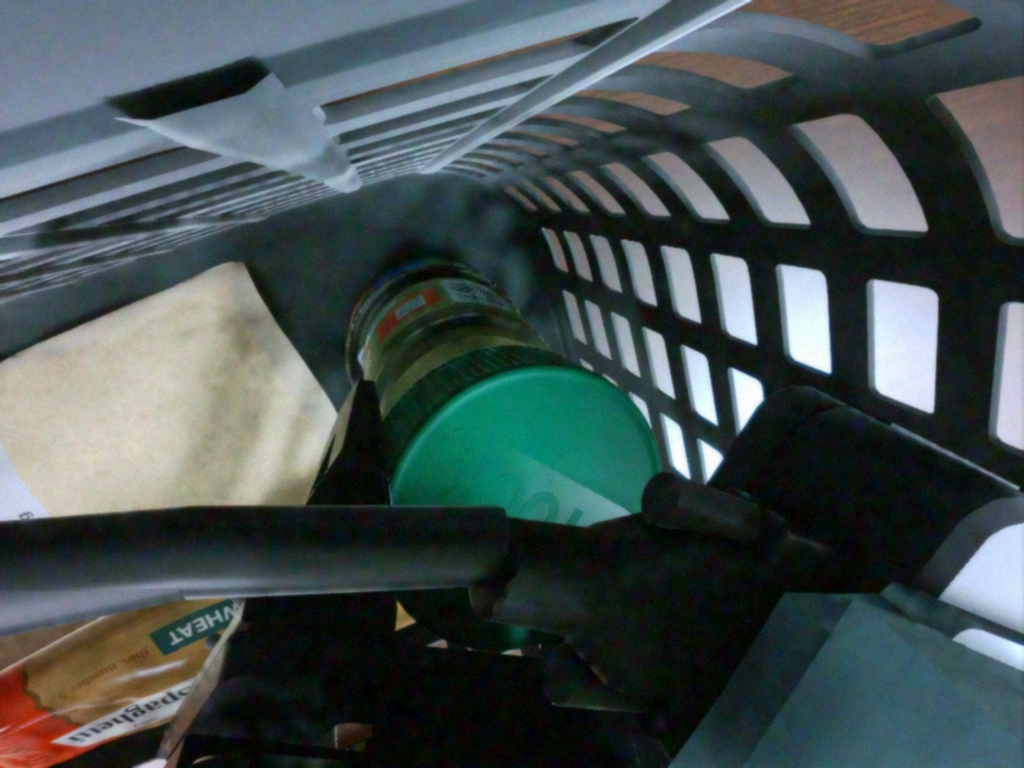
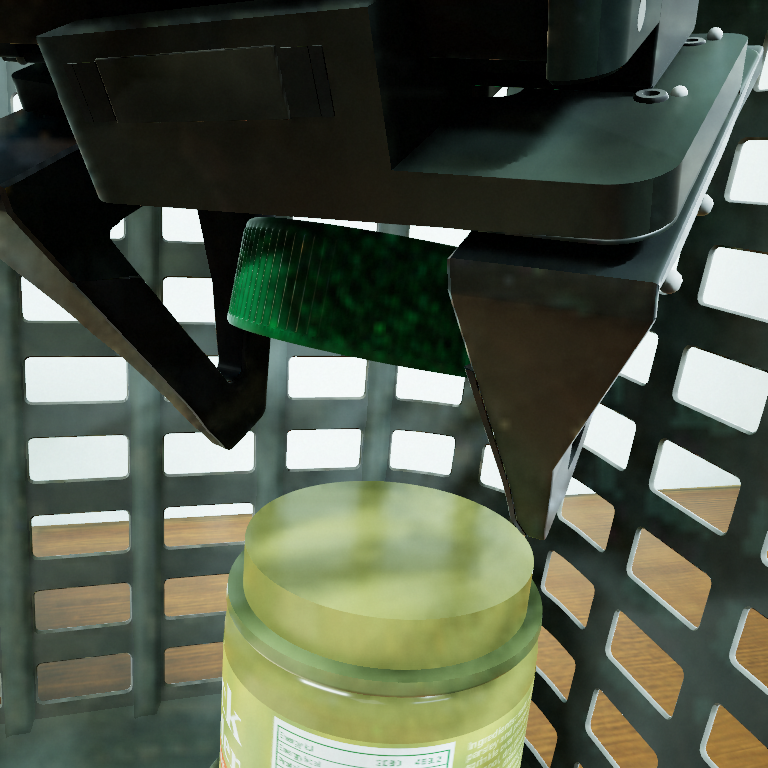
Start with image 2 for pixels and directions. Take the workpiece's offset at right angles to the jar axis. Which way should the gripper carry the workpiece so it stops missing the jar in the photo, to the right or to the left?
It should carry it to the right.
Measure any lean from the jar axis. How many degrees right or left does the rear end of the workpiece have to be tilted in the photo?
6° left.
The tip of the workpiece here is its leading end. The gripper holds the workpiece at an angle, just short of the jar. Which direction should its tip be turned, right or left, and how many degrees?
Right, 6 degrees
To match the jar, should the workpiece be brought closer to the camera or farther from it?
Closer
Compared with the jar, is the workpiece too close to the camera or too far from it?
Too far
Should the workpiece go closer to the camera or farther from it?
Closer
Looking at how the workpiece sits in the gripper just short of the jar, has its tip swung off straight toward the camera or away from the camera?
Its tip has swung 9° toward the camera.
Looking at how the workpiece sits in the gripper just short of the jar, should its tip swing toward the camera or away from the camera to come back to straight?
Its tip should swing 9° away from the camera.
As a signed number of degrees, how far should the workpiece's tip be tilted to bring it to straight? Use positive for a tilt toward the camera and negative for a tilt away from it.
-9°
